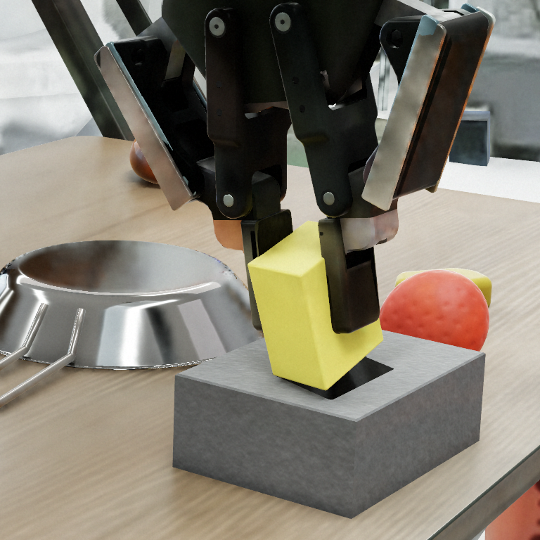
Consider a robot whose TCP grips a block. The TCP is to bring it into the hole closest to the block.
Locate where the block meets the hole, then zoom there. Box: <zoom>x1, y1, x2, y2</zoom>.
<zoom>160, 180, 420, 440</zoom>
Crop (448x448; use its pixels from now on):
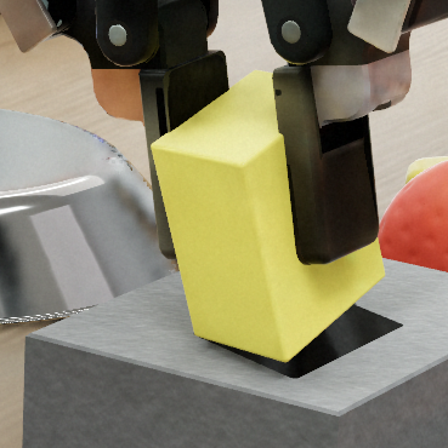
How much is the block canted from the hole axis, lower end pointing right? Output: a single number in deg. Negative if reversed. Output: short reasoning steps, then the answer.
Lower end at (291, 306)
30 mm back along its center line: (259, 164)
If it were straight, that would be at (298, 157)
The difference has a component of 38.4 px left
At about 5.24 px/mm, that's 38.4 / 5.24 = 7.3 mm
Its top leans asin(7.3 / 30) = 14° that way, so its lower end points right
So: 14
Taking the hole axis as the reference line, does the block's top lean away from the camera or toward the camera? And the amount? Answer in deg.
toward, 5°
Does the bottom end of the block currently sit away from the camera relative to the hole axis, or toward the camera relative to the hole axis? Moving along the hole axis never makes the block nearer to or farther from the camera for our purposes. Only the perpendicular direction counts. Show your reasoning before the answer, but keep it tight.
Lower end at (291, 306), hole at (299, 329)
Gap along the axis ≈ 6.2 mm
Pushed straight in, it lands at (289, 336)
Its miss has a component of 7.9 px toward the camera
Scale that way ≈ 1.63 px/mm
Offset = 7.9 / 1.63 = 4.8 mm
So: toward
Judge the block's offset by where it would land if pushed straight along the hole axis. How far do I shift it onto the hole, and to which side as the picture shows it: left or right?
1.8 mm to the right
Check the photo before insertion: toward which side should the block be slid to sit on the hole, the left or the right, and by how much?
The right, 1.8 mm
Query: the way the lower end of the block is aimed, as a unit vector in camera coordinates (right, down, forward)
[0.21, 0.92, 0.32]
